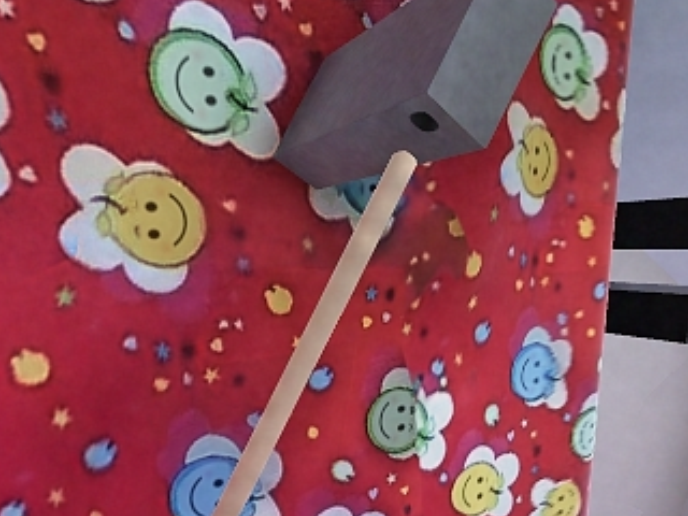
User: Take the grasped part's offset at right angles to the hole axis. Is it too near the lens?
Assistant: Yes
